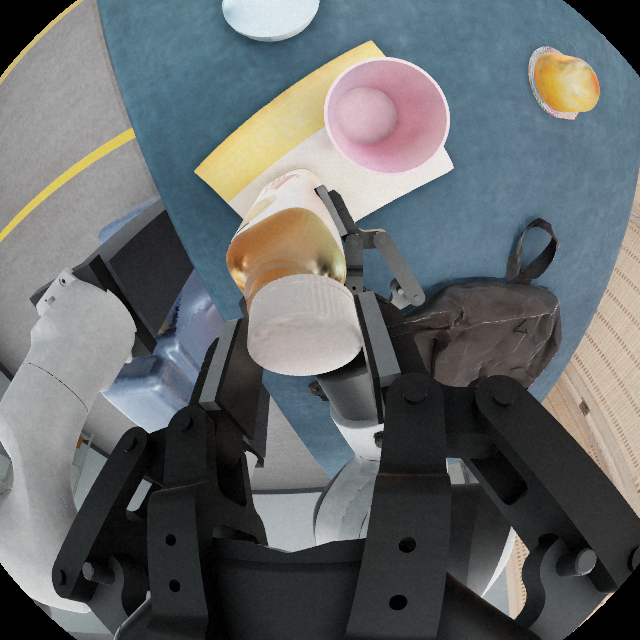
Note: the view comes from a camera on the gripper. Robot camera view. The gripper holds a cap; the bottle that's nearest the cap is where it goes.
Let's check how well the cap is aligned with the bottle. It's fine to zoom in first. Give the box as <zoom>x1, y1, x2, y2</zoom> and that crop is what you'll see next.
<zoom>160, 150, 380, 370</zoom>
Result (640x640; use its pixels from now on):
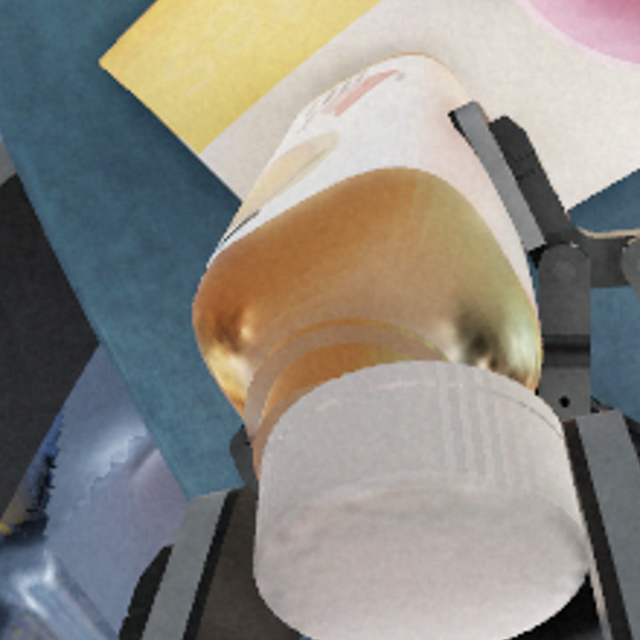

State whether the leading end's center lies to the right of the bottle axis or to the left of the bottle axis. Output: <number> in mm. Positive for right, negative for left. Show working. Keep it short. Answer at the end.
Leading end at (416, 471), bottle at (352, 465)
Gap along the axis ≈ 18.6 mm
Pushed straight on, it lands at (417, 388)
Its miss has a component of 59.6 px right
Scale that way ≈ 6.67 px/mm
Offset = 59.6 / 6.67 = 8.9 mm
So: 8.9

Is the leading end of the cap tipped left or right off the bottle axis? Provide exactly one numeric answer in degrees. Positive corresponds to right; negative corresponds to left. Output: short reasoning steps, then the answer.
Leading end at (416, 471)
10 mm back along its center line: (420, 537)
If it were straight, that would be at (415, 526)
The difference has a component of 6.3 px right
At about 8.48 px/mm, that's 6.3 / 8.48 = 0.7 mm
Its rear end leans asin(0.7 / 10) = 4° that way, so its leading end points left
So: -4

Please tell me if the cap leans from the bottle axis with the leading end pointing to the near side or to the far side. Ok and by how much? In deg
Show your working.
Leading end at (416, 471)
10 mm back along its center line: (420, 537)
If it were straight, that would be at (415, 526)
The difference has a component of 11.8 px to the far side
At about 6.12 px/mm, that's 11.8 / 6.12 = 1.9 mm
Its rear end leans asin(1.9 / 10) = 11° that way, so its leading end points to the near side
So: 11° to the near side

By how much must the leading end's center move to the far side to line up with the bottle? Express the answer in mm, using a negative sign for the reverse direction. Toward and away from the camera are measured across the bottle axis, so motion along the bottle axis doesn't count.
15.2

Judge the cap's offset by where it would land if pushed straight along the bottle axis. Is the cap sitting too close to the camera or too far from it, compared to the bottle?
Too close

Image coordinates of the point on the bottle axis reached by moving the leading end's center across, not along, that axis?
(343, 551)
